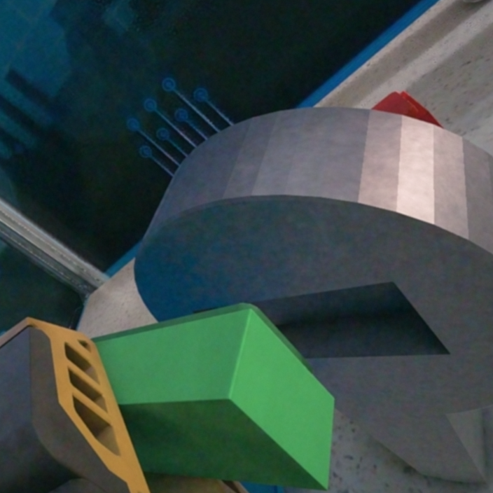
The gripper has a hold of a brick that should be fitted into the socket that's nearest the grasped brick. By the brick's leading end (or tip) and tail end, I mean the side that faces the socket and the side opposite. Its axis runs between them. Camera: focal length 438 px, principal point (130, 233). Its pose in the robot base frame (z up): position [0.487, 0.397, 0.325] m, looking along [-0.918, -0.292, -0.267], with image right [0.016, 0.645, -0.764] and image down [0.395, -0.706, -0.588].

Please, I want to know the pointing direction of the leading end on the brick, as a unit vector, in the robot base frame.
[-0.85, 0.53, -0.06]
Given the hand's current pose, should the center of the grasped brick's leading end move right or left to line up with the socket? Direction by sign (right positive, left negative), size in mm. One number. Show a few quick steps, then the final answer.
Leading end at (186, 353), socket at (303, 329)
Gap along the axis ≈ 25.6 mm
Pushed straight in, it lands at (213, 275)
Its miss has a component of 101.2 px left
Scale that way ≈ 3.53 px/mm
Offset = 101.2 / 3.53 = 28.7 mm
=> 28.7
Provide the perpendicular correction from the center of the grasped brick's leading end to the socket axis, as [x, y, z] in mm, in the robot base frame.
[4.0, 5.2, -32.0]
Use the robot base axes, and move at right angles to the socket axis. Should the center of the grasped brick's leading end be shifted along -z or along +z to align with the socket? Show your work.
Move right ≈ 28.6 mm, along [0.39, 0.51, -0.76]
Move farther from the camera ≈ 15.7 mm, along [-0.46, -0.61, -0.65]
z: 28.6 × -0.76 + 15.7 × -0.65 = -31.9 mm
=> -z
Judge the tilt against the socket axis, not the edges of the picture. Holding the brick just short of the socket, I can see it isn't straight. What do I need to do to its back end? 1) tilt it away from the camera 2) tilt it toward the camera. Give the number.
1
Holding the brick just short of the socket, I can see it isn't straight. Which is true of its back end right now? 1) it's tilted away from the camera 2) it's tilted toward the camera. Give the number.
2
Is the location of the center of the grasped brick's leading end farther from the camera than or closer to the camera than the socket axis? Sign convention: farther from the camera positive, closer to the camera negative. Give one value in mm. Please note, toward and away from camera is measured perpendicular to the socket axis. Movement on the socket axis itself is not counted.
-15.7
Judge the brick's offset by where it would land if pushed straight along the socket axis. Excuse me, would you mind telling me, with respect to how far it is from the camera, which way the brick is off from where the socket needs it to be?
Too near the camera
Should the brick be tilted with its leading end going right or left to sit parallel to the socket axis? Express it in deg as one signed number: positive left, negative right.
-1
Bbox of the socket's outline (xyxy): [191, 281, 451, 360]
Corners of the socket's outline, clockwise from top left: (191, 311), (393, 281), (451, 354), (247, 360)
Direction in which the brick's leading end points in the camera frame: [0.37, -0.67, 0.64]
